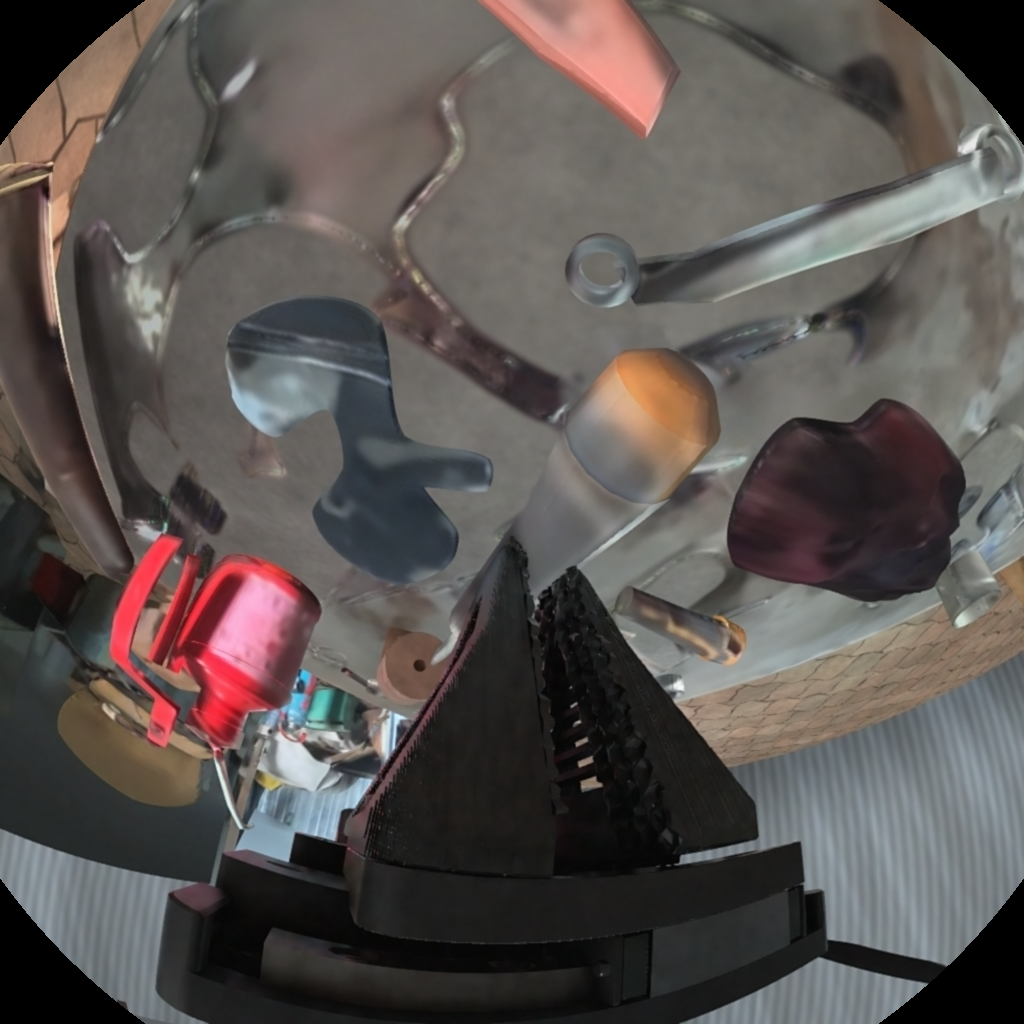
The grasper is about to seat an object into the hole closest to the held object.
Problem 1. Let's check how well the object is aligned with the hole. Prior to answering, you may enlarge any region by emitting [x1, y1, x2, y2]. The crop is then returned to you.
[390, 630, 490, 730]
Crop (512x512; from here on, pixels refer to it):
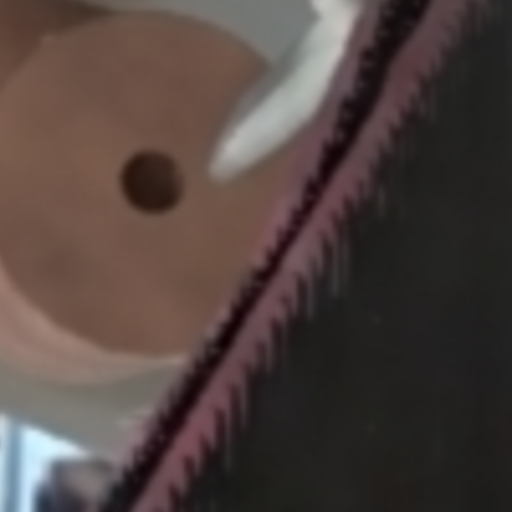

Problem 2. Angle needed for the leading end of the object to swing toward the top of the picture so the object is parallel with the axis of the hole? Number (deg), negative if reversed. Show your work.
Leading end at x=218, y=169
30 mm back along its center line: x=287, y=99
If it were straight, that would be at x=283, y=124
The difference has a component of 25.1 px toward the top of the picture
At about 10.37 px/mm, that's 25.1 / 10.37 = 2.4 mm
Its rear end leans asin(2.4 / 30) = 5° that way, so its leading end points toward the bottom of the picture
Answer: 5
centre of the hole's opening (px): x=152, y=182
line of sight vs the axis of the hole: 13°
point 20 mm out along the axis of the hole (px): x=185, y=157

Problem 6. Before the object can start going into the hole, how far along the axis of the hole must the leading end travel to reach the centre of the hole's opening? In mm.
Hard to tell from nearly end-on: probably 13 to 40 mm. A look from the side would help.
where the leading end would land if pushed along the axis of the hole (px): x=185, y=192
